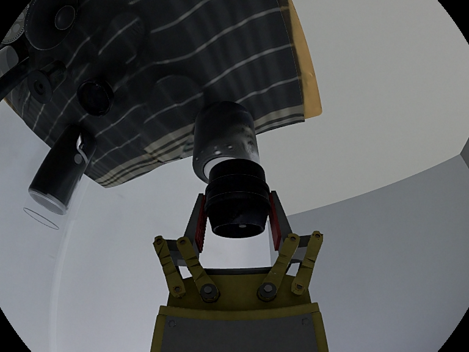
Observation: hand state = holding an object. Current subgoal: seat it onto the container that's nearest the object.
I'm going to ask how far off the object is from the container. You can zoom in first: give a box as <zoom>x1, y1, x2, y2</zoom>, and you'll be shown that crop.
<zoom>170, 120, 300, 250</zoom>
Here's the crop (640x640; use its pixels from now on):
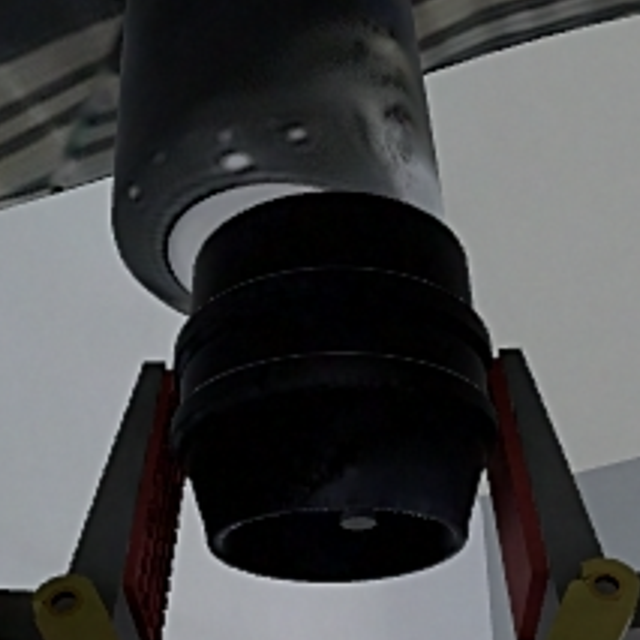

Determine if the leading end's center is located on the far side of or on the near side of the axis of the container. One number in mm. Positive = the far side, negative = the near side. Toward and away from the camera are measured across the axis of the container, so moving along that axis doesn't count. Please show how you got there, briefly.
Leading end at (330, 277), container at (278, 259)
Gap along the axis ≈ 9.4 mm
Pushed straight on, it lands at (330, 243)
Its miss has a component of 16.0 px to the near side
Scale that way ≈ 2.72 px/mm
Offset = 16.0 / 2.72 = 5.9 mm
So: -5.9

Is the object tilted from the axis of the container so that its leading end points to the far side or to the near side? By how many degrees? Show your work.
If it were straight, the object would be seen about 54° from end-on
It's seen about 55° from end-on
Its back end leans 55 - 54 = 1° to the far side, so its leading end points to the near side
So: Near side, 1°

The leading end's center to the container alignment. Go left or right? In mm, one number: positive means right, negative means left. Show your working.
Leading end at (330, 277), container at (278, 259)
Gap along the axis ≈ 9.4 mm
Pushed straight on, it lands at (330, 243)
Its miss has a component of 51.8 px right
Scale that way ≈ 4.44 px/mm
Offset = 51.8 / 4.44 = 11.7 mm
So: -11.7
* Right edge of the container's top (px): (422, 260)
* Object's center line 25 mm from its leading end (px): (333, 379)
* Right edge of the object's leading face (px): (466, 277)
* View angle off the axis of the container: 53°
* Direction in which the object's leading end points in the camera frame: [-0.01, -0.82, 0.57]
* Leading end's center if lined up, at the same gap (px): (277, 292)
